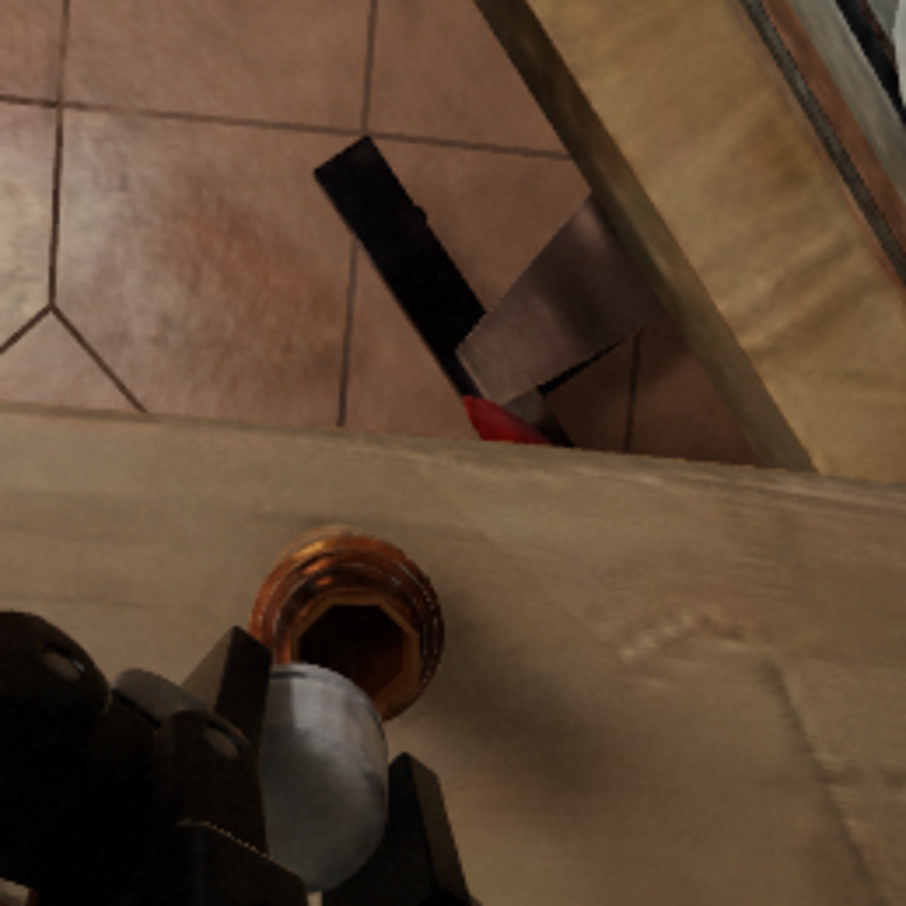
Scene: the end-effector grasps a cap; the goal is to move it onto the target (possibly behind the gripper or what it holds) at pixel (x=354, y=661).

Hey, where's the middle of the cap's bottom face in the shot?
(292, 748)
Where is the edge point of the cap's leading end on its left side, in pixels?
(198, 749)
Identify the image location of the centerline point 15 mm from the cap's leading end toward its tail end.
(290, 797)
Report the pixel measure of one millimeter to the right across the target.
5.7
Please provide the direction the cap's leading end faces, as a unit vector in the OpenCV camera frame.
[-0.05, -0.33, 0.94]
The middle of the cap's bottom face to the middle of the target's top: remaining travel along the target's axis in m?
Unclear when looking along the axis: about 0.0150 to 0.0330 m. A look from the side would help.
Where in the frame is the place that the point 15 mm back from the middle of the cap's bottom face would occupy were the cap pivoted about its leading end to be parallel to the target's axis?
(290, 773)
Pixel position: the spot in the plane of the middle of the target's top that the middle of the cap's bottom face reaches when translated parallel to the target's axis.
(295, 725)
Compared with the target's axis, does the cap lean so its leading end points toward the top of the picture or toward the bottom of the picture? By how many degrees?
14° up
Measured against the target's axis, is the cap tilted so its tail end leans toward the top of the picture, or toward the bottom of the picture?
Down
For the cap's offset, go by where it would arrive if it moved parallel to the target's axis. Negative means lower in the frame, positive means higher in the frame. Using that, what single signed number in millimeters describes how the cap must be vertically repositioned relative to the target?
+11.3 mm
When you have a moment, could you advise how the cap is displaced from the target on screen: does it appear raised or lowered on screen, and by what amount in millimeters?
Lowered, 11.3 mm
